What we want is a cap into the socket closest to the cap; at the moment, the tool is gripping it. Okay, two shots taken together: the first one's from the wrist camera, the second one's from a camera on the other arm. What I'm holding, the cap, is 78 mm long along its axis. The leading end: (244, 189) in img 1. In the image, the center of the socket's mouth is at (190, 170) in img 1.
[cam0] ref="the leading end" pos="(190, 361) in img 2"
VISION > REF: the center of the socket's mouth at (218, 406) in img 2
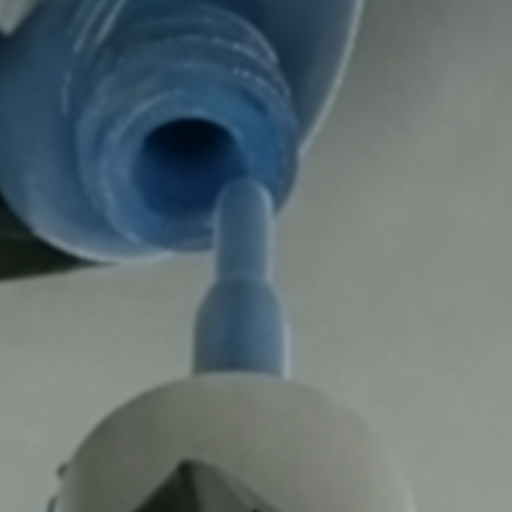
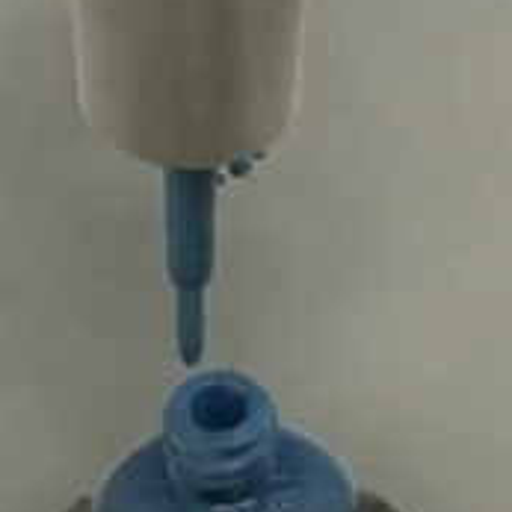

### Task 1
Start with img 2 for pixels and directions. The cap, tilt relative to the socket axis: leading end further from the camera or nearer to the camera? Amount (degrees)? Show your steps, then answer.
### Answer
If it were straight, the cap would be seen about 40° from end-on
It's seen about 37° from end-on
Its back end leans 40 - 37 = 3° nearer to the camera, so its leading end points further from the camera
=> 3° further

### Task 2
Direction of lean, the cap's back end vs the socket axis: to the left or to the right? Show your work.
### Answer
Leading end at (190, 361)
30 mm back along its center line: (189, 137)
If it were straight, that would be at (173, 125)
The difference has a component of 15.5 px to the right
At about 12.5 px/mm, that's 15.5 / 12.5 = 1.2 mm
Its back end leans asin(1.2 / 30) = 2° that way, so its leading end points to the left
=> Right

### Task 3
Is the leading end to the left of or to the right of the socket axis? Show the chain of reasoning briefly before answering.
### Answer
Leading end at (190, 361), socket at (218, 406)
Gap along the axis ≈ 5.9 mm
Pushed straight in, it lands at (192, 396)
Its miss has a component of 25.4 px to the left
Scale that way ≈ 9.35 px/mm
Offset = 25.4 / 9.35 = 2.7 mm
=> Left

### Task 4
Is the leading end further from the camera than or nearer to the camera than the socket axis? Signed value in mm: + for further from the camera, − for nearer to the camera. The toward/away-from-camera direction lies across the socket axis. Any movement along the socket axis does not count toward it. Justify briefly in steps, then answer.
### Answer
Img 2: leading end at (190, 361), socket at (218, 406)
Img 1: leading end at (244, 189), socket at (190, 170)
Let g be the gap along the axis, d the offset away from img 2's camera, and s the offset to the right in img 2
s ≈ -2.7 mm
In img 2 it looks 4.8 mm out along the axis: 0.6 g + 0.8 d + 0.02 s = 4.8
In img 1 it looks 2.9 mm across the axis (right is positive): 0.84 d - 0.54 s = 2.9
Solving: g = 5.8 mm, d = 1.7 mm
=> 1.7

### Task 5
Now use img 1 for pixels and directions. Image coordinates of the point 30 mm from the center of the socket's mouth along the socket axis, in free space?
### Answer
(214, 437)

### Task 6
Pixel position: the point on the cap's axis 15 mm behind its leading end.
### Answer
(240, 321)

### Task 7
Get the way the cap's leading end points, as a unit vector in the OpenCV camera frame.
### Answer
[-0.03, -0.53, 0.85]

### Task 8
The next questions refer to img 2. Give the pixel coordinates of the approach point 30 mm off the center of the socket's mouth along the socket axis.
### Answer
(210, 192)

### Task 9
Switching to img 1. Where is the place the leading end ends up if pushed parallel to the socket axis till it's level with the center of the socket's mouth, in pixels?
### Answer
(238, 143)

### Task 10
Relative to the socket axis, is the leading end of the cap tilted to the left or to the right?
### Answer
Right
